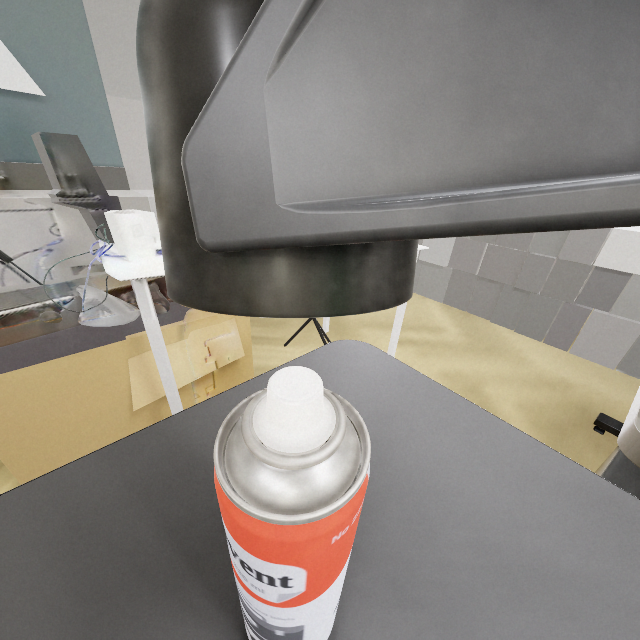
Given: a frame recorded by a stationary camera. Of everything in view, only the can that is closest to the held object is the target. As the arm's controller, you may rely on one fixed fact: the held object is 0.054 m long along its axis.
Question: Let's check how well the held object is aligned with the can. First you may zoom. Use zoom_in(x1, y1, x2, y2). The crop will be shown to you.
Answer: zoom_in(110, 160, 480, 530)
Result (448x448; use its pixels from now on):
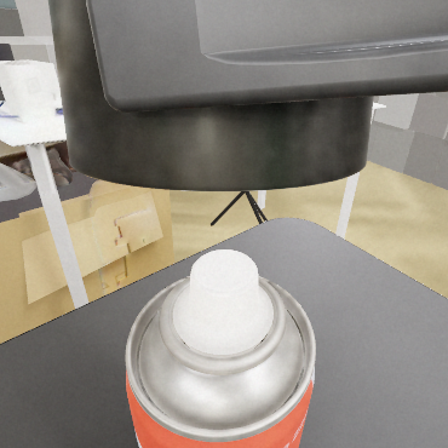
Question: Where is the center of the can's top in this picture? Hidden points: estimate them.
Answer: (225, 268)
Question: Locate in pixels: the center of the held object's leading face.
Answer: (223, 153)
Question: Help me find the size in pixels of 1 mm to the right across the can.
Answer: 4.2
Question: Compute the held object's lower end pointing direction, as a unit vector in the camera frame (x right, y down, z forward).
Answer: [-0.02, 0.96, 0.29]
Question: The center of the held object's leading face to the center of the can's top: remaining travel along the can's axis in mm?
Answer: 30.2 mm
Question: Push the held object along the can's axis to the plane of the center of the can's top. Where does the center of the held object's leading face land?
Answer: (221, 272)
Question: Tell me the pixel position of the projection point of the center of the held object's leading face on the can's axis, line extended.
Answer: (227, 150)
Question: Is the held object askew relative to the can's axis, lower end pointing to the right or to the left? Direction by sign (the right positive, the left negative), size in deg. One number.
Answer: 1.3
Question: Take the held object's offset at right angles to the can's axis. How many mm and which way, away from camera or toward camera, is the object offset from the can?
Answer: 1.3 mm toward the camera.
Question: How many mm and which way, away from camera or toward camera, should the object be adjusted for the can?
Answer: 1.3 mm away from the camera.
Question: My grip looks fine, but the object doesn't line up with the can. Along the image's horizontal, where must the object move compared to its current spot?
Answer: To the right of it.
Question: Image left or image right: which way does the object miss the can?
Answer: Image left
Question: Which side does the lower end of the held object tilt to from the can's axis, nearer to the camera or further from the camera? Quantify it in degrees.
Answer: nearer, 12.1°
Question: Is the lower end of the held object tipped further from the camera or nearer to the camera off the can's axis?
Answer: nearer
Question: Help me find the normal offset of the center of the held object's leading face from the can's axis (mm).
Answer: 1.6 mm
